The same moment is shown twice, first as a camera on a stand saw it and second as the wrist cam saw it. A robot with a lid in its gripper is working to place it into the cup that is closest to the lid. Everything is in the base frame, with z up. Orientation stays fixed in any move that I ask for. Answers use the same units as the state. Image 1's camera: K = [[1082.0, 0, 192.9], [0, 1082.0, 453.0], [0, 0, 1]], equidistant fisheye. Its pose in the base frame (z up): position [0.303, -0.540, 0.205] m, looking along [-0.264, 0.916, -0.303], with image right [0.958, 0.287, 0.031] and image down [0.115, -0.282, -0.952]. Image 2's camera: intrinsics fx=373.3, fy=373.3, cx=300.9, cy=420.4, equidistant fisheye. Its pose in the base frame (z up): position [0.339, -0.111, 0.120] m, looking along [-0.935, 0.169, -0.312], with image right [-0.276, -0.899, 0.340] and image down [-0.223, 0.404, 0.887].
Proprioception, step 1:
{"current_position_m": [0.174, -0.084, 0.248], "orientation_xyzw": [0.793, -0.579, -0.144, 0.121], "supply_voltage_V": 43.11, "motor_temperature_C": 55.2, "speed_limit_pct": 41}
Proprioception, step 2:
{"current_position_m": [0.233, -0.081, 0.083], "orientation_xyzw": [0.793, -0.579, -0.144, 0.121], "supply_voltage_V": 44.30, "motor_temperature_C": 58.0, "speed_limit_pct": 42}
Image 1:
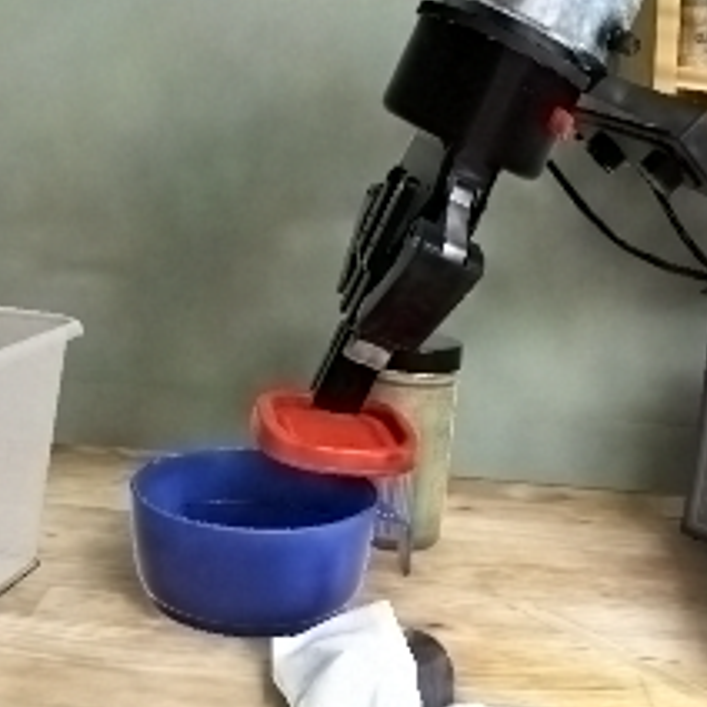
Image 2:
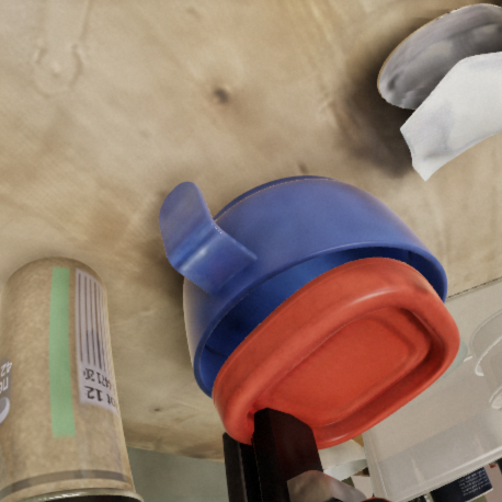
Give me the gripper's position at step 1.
[0.174, -0.084, 0.248]
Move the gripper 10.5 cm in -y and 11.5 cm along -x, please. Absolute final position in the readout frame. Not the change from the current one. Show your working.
Now at [0.233, -0.081, 0.083]
Move by [-0.115, -0.105, 0.000]
x: 0.233 - 0.115 = 0.118
y: -0.081 - 0.105 = -0.186
z: 0.083 + 0.000 = 0.083
Answer: [0.118, -0.186, 0.083]
